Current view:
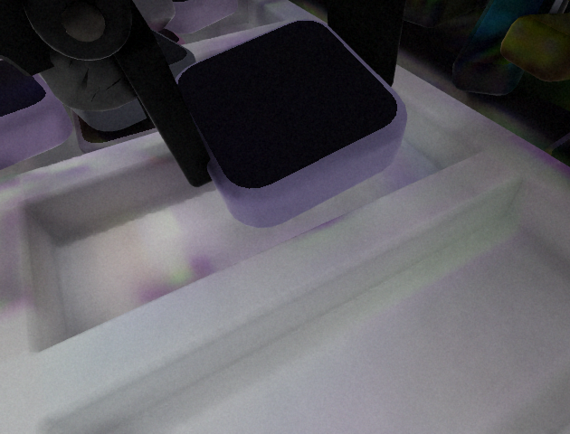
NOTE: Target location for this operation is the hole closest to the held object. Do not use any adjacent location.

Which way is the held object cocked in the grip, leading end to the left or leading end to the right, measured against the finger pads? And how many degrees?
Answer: right, 1 degree

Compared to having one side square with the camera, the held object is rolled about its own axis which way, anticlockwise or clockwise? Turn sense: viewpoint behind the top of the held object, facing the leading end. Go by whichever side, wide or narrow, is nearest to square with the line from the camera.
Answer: anticlockwise

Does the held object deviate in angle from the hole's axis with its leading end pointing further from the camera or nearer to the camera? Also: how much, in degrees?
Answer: further, 15 degrees

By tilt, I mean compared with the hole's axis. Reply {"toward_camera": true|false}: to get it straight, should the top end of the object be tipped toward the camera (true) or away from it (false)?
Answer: {"toward_camera": false}

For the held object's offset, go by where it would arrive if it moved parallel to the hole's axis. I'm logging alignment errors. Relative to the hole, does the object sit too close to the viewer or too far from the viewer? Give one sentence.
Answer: It sits too close to the viewer.

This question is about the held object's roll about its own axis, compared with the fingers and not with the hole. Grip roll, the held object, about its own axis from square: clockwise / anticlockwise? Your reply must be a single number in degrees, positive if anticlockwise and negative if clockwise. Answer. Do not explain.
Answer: -1

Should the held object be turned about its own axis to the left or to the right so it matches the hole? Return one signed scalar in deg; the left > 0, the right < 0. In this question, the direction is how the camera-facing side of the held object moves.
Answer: -2

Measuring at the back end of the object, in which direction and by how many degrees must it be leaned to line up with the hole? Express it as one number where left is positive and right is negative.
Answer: -5°

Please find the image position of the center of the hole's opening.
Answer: (265, 176)

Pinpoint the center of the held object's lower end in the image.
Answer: (287, 136)

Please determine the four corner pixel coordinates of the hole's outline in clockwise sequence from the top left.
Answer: (21, 205), (384, 85), (485, 149), (32, 354)

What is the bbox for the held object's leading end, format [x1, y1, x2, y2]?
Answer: [180, 54, 411, 244]

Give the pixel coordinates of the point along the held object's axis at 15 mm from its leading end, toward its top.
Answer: (281, 95)

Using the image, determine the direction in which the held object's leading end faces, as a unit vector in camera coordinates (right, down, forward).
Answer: [0.09, 0.46, 0.88]

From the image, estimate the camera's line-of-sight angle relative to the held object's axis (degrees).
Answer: 40 degrees

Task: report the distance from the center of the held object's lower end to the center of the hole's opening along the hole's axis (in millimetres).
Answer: 16.4 mm

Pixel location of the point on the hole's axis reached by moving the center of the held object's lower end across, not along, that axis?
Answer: (260, 131)

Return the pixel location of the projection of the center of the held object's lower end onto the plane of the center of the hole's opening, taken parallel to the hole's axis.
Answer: (289, 181)
